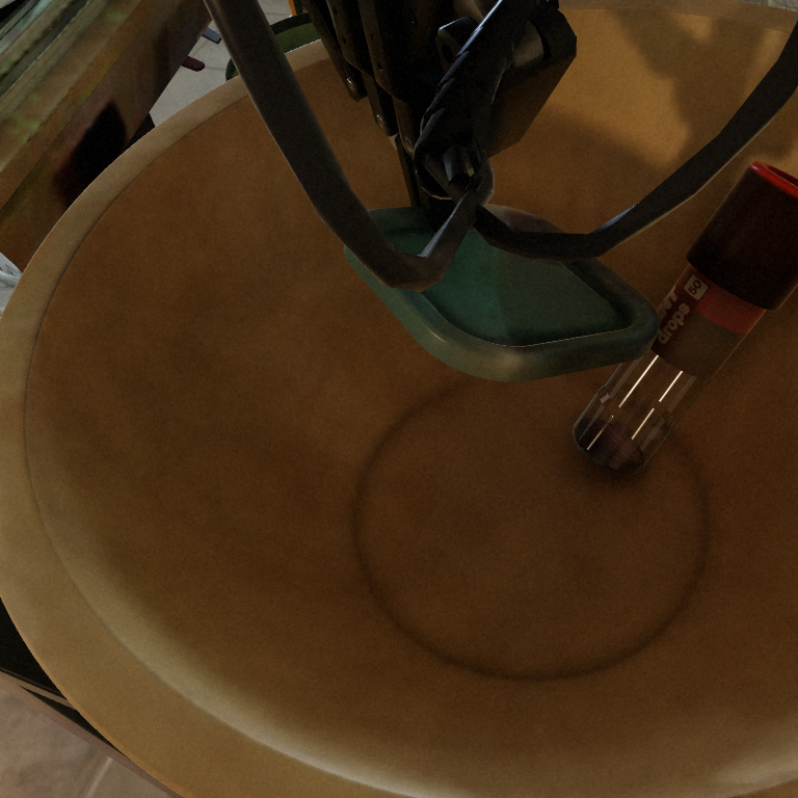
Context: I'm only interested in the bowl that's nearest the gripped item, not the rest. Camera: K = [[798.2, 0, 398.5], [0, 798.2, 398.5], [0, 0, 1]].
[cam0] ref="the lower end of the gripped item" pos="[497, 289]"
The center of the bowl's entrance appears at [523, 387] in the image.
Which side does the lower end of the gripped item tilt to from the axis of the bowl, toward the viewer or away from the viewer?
toward
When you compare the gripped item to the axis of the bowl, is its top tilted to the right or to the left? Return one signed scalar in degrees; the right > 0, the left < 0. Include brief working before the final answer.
Lower end at [497, 289]
10 mm back along its center line: [506, 263]
If it were straight, that would be at [496, 267]
The difference has a component of 10.7 px to the right
At about 3.04 px/mm, that's 10.7 / 3.04 = 3.5 mm
Its top leans asin(3.5 / 10) = 20° that way, so its lower end points to the left
So: 20
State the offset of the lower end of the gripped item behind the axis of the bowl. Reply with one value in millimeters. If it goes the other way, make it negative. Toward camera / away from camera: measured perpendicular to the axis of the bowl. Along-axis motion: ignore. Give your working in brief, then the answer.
Lower end at [497, 289], bowl at [523, 387]
Gap along the axis ≈ 21.5 mm
Pushed straight in, it lands at [500, 332]
Its miss has a component of 56.1 px away from the viewer
Scale that way ≈ 2.14 px/mm
Offset = 56.1 / 2.14 = 26.2 mm
So: 26.2
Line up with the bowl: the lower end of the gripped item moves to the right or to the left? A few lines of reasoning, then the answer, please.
Lower end at [497, 289], bowl at [523, 387]
Gap along the axis ≈ 21.5 mm
Pushed straight in, it lands at [500, 332]
Its miss has a component of 19.7 px to the left
Scale that way ≈ 2.88 px/mm
Offset = 19.7 / 2.88 = 6.8 mm
So: right
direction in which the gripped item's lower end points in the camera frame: [-0.23, 0.76, 0.60]
